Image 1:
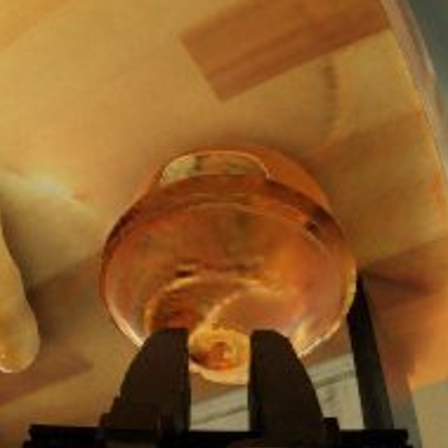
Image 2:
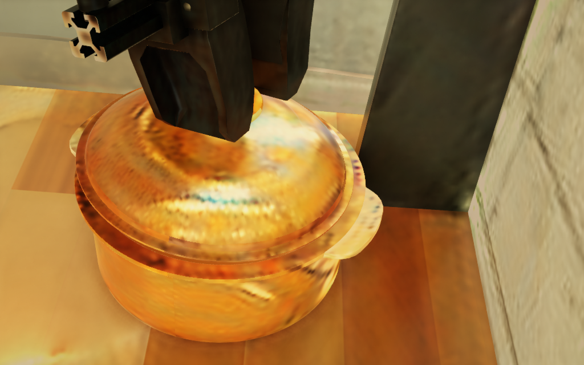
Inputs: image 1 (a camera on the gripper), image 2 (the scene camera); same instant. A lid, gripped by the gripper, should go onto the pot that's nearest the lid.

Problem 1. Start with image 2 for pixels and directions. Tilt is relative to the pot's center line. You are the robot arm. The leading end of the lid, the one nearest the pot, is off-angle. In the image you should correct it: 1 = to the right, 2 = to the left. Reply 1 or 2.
1
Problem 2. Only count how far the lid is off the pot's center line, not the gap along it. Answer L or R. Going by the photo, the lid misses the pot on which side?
L
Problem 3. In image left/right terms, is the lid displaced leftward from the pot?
Yes
